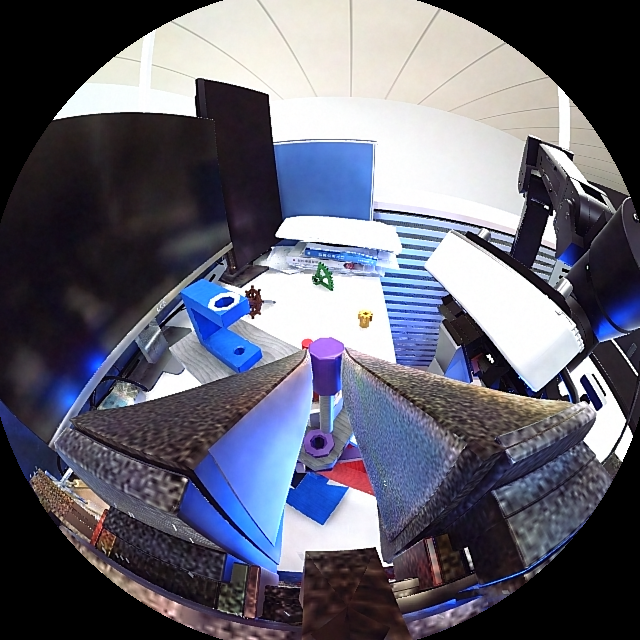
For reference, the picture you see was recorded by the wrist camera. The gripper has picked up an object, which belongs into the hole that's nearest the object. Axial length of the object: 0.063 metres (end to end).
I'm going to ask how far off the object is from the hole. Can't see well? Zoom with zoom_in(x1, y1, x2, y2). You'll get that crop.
zoom_in(280, 400, 380, 500)
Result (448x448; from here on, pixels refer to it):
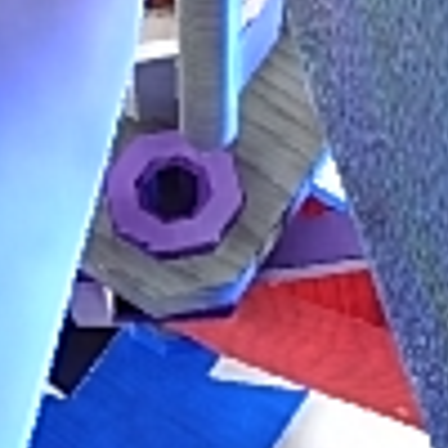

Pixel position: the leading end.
[207, 140]

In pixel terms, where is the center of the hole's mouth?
[173, 188]

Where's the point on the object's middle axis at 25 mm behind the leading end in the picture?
[208, 29]

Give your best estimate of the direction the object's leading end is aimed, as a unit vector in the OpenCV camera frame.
[0.02, 0.84, 0.54]

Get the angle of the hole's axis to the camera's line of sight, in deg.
22°

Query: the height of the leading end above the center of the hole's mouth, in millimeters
9.6 mm

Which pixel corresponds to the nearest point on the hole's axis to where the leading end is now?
[172, 161]

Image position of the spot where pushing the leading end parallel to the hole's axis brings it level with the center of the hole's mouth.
[206, 169]

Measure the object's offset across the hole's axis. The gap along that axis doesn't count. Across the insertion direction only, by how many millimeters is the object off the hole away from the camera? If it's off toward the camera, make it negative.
+2.9 mm

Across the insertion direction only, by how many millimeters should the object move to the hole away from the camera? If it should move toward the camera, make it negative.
-2.9 mm

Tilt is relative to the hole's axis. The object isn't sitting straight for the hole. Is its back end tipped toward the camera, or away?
Away

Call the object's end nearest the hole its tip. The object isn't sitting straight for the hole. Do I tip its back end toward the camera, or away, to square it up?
Toward

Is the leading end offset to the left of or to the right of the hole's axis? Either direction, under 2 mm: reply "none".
right

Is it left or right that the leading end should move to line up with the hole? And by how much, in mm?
left, 4.4 mm

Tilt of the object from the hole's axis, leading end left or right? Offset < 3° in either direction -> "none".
none
